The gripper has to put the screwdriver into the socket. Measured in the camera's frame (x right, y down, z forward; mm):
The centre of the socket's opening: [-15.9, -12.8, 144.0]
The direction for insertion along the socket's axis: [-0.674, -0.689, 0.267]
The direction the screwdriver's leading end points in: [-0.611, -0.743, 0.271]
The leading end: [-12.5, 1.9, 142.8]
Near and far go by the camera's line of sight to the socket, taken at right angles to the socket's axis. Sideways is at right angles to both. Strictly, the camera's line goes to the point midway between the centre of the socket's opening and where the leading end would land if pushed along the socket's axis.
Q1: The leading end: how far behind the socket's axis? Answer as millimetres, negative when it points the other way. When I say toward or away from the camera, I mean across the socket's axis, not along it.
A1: 2.6

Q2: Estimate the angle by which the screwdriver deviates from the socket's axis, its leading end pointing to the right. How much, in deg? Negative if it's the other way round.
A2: 5

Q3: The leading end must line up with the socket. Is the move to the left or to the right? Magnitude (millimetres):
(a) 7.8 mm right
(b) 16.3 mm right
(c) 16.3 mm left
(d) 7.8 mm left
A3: a
